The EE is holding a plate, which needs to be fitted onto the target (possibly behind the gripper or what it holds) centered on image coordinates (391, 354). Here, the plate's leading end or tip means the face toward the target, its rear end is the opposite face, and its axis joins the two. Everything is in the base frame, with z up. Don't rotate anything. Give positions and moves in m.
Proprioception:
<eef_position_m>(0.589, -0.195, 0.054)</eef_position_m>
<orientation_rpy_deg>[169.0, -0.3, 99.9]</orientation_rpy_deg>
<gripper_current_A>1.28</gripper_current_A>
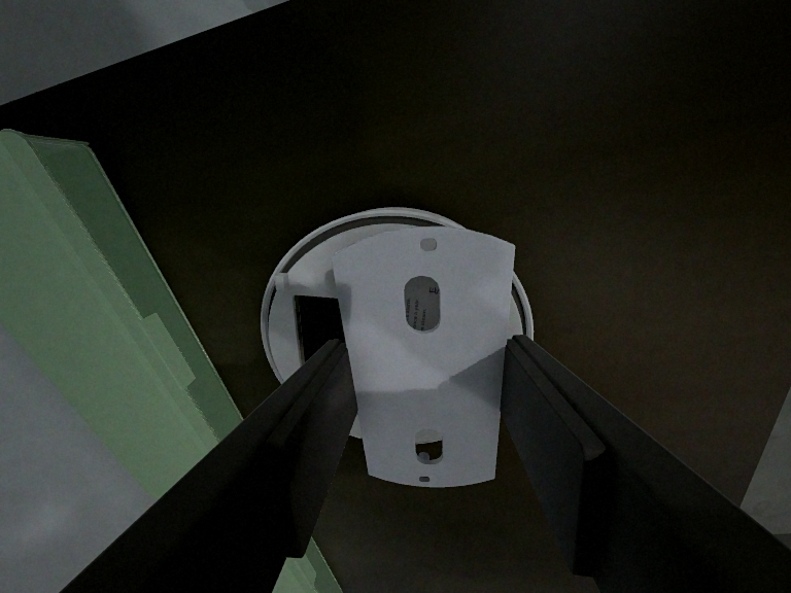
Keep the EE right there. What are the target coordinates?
(0.589, -0.195, 0.054)
